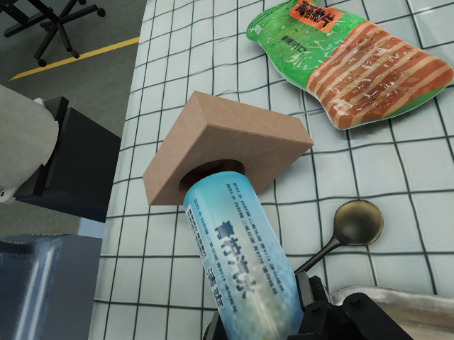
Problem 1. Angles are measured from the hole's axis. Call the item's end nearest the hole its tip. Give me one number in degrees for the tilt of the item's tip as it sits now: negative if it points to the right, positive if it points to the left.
+3°
